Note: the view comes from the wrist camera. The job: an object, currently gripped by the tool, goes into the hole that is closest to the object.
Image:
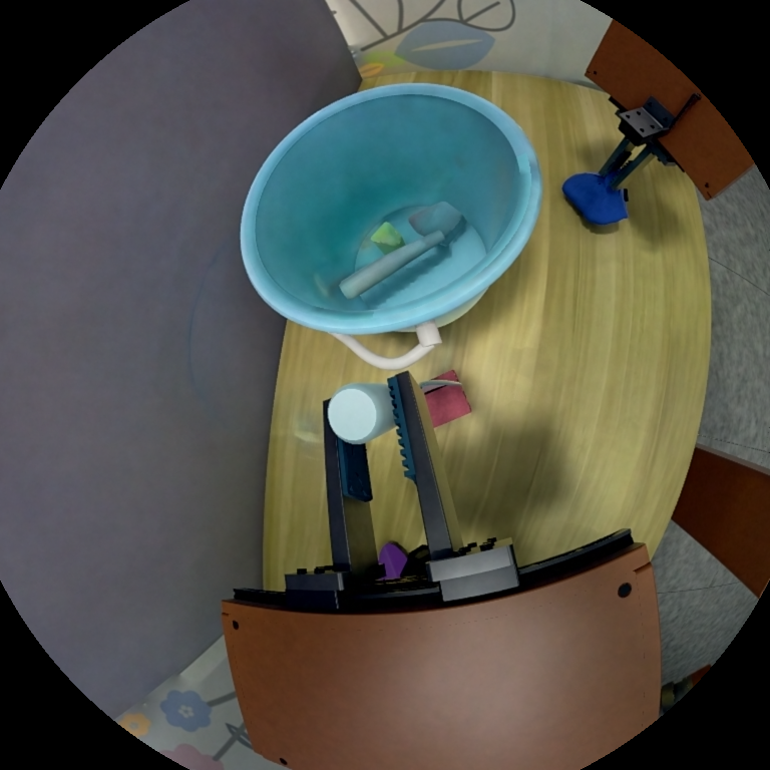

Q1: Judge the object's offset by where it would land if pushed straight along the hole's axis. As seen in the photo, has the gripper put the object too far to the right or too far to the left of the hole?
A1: It has put it too far to the right.

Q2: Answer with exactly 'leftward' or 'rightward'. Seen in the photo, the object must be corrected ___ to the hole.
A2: leftward

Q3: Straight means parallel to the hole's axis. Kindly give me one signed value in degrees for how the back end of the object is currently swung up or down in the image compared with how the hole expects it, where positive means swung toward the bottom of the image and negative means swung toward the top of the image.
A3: -2°
